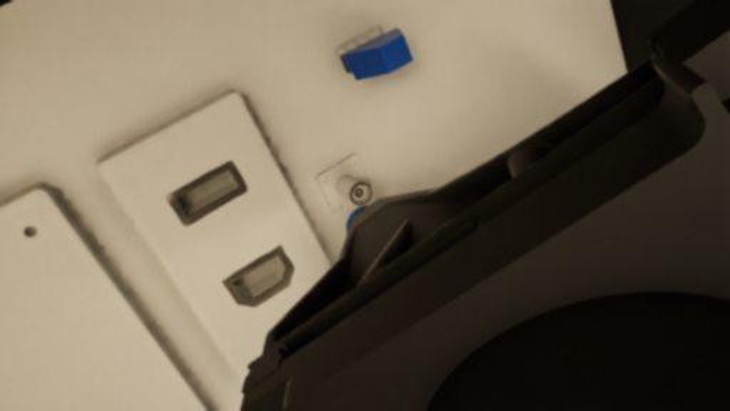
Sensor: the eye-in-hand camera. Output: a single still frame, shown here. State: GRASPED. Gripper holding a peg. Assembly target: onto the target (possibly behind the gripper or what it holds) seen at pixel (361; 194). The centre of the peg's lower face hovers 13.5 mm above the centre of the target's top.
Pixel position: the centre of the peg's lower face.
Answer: (366, 226)

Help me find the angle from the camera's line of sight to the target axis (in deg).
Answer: 26.6°

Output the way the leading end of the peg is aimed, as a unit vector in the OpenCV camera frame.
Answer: [-0.31, -0.23, 0.92]

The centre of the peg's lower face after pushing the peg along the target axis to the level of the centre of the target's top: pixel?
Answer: (351, 215)

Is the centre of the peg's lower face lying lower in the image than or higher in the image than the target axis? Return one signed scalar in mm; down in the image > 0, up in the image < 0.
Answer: 7.5

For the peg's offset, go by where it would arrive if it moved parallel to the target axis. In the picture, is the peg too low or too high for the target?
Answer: It's too low in the picture.

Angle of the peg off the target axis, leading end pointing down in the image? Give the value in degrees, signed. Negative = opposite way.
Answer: 1.3

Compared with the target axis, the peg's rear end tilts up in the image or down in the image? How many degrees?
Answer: Up, 1.3°

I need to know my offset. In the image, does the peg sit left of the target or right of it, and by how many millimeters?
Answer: Left of it, 3.9 mm

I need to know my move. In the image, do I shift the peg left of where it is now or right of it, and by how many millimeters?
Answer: Right of it, 3.9 mm
